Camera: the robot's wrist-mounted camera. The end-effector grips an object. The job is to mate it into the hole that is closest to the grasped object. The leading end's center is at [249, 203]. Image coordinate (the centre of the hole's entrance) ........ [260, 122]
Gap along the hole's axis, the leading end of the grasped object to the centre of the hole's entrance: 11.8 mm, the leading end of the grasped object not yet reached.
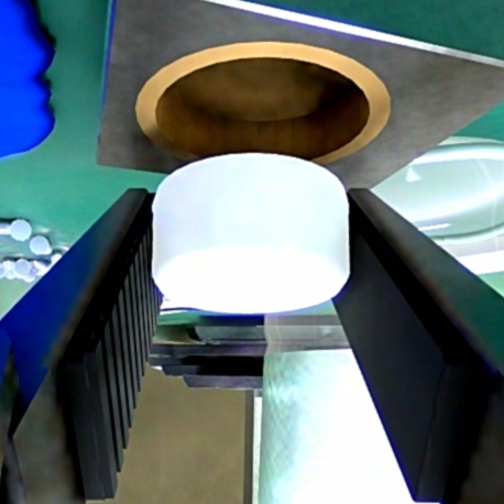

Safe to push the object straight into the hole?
Not yet. Tilt the object's tail end 6° further from the camera, pivoting on its leading end. Move the object 1.8 mm to the right and 8.4 mm nearer to the camera. Then push it straight in.

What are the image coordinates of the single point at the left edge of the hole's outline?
[156, 122]

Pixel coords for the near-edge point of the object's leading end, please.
[248, 151]

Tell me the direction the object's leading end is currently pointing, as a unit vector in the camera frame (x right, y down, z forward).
[0.01, -0.97, 0.26]

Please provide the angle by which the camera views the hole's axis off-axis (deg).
62°

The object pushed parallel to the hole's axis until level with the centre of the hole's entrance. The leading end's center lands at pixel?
[250, 144]

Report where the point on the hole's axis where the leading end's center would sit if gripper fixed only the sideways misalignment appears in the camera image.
[259, 186]
